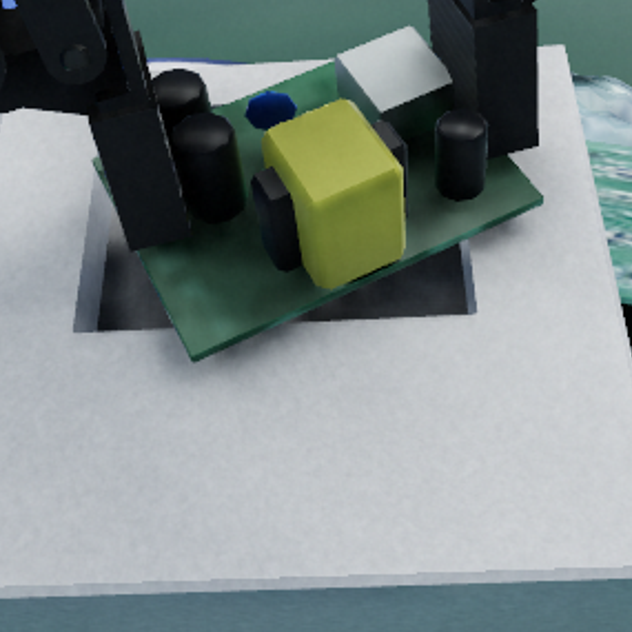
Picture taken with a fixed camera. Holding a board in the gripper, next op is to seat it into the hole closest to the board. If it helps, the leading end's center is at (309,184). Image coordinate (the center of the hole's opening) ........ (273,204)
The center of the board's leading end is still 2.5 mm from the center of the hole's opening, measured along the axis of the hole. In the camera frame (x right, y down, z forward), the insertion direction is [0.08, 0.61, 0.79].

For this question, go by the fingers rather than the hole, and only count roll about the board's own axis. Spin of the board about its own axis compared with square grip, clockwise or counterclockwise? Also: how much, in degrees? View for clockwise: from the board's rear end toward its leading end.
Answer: Counterclockwise, 11.4°

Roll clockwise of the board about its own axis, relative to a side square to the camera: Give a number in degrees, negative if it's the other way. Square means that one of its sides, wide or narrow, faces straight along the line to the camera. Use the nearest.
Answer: -20.3

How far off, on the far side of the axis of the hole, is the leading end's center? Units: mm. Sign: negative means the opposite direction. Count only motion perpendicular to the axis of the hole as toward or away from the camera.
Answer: 0.5

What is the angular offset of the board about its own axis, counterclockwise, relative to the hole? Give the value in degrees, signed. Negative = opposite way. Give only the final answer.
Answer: 25.4

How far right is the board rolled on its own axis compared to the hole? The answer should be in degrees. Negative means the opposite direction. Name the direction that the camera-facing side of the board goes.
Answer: 25.4
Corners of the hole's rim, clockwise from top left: (102,111), (450,90), (477,314), (72,333)
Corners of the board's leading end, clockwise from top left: (92,165), (404,37), (544,204), (192,364)
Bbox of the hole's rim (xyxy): [72, 90, 477, 333]
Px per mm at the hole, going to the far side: 5.9
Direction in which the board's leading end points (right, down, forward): [0.10, 0.62, 0.78]
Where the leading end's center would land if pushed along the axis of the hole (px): (310,196)
